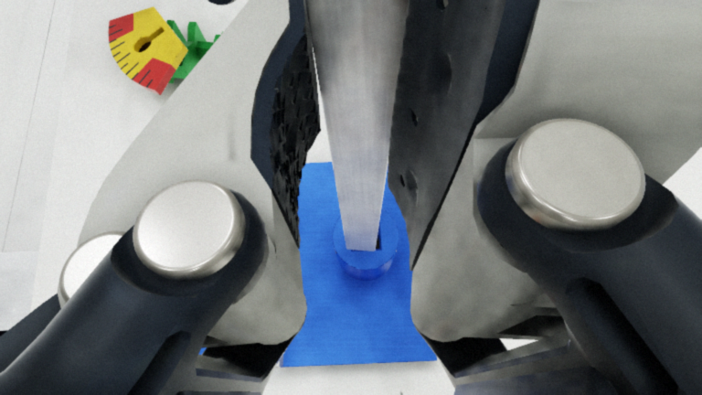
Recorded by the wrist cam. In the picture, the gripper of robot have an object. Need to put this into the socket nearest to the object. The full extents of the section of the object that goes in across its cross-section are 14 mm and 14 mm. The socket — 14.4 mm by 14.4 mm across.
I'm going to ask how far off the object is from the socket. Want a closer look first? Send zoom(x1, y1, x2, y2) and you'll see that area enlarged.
zoom(310, 170, 410, 270)
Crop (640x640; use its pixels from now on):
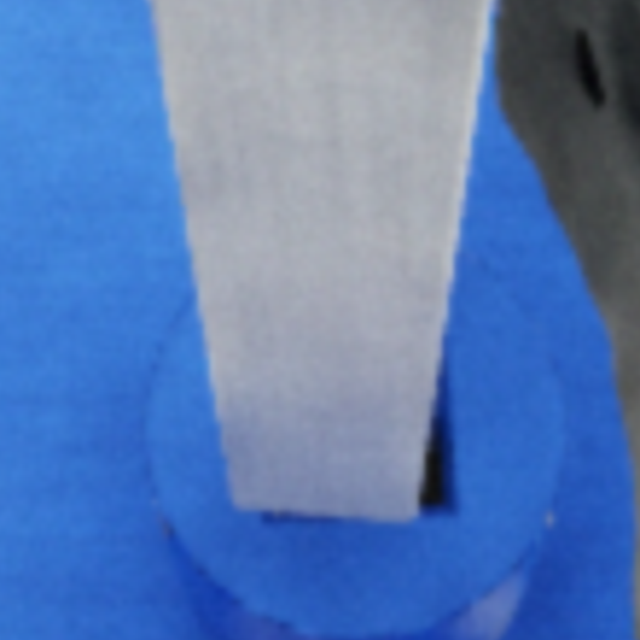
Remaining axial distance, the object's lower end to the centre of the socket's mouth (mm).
Can't tell exactly from nearly end-on: roughly 1 to 23 mm. A side view would settle it.
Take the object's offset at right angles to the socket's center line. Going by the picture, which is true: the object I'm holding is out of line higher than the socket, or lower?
lower
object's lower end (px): (330, 427)
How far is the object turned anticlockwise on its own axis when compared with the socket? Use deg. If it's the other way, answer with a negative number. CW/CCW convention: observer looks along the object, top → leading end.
-7
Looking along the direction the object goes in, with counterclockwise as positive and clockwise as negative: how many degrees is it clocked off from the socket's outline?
-7°
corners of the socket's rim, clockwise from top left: (261, 341), (439, 332), (450, 508), (269, 516)
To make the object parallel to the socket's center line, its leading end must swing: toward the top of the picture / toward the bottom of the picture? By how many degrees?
0°
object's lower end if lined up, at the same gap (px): (356, 362)
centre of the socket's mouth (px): (355, 423)
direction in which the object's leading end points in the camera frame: [0.03, 0.35, 0.94]
